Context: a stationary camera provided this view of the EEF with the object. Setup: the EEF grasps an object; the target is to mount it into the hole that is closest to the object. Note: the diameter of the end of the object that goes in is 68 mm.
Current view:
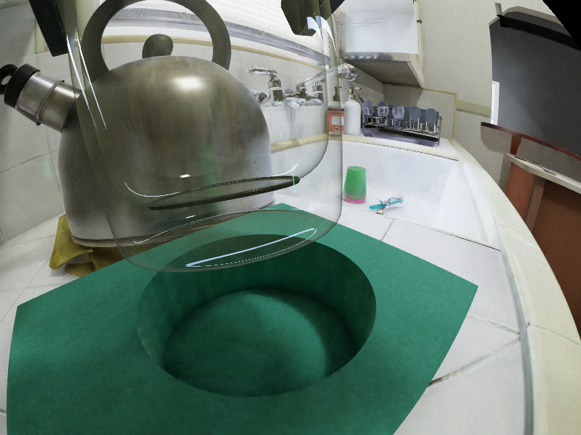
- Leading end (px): [230, 231]
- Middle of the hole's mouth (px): [254, 288]
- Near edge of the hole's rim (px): [271, 395]
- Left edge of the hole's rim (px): [139, 298]
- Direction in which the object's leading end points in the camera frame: [0.15, 0.92, 0.36]
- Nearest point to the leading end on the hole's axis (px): [250, 243]
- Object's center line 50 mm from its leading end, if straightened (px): [213, 53]
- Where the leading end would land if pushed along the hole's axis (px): [236, 273]
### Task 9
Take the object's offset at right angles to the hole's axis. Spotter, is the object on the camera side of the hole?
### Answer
No
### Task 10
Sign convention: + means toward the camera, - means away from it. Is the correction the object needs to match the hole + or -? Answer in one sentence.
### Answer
The correction is +.
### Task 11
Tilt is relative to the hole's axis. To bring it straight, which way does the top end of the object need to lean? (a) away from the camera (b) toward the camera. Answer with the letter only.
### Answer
b
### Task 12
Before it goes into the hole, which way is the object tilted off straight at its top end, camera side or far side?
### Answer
Far side
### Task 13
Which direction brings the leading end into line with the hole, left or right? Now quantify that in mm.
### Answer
Right, 5.0 mm
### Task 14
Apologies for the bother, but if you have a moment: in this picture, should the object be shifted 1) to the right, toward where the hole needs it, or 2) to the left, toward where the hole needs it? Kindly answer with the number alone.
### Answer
1
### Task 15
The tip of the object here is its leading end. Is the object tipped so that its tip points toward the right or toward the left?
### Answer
Its tip points toward the right.
